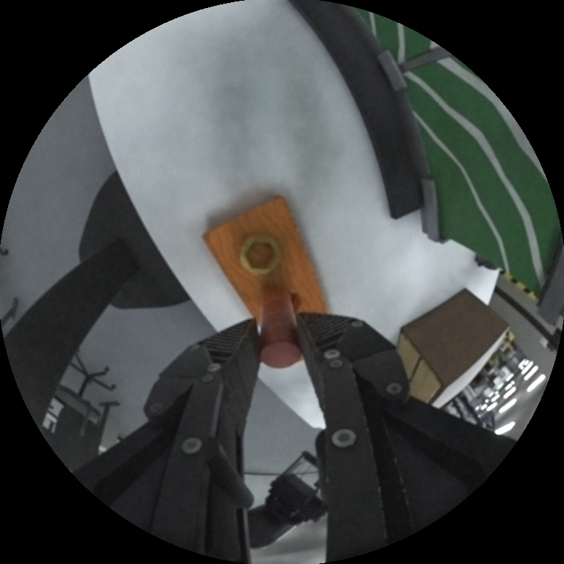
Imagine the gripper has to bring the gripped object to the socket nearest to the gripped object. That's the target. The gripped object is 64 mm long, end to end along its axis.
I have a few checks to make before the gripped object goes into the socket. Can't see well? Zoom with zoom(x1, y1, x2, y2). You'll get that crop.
zoom(190, 250, 330, 390)
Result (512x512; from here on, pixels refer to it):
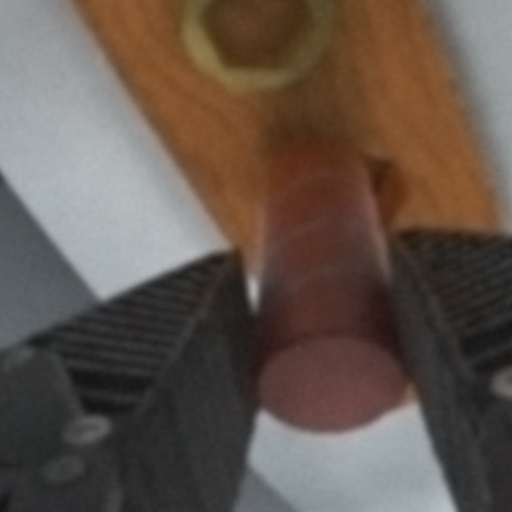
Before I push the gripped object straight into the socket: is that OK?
No. Tilt the gripped object's rear end 4° right and 6° farther from the camera, pivoting on its leading end. Shift the gripped object 7.5 mm right and 12.4 mm farther from the camera. Then guide it straight in.
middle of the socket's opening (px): (352, 198)
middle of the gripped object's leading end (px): (314, 181)
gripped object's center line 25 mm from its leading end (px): (319, 244)
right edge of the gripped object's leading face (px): (366, 169)
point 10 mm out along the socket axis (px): (360, 223)
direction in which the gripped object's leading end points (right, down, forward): [-0.07, -0.42, 0.90]
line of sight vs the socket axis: 38°
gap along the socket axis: 6.1 mm
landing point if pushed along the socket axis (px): (310, 166)
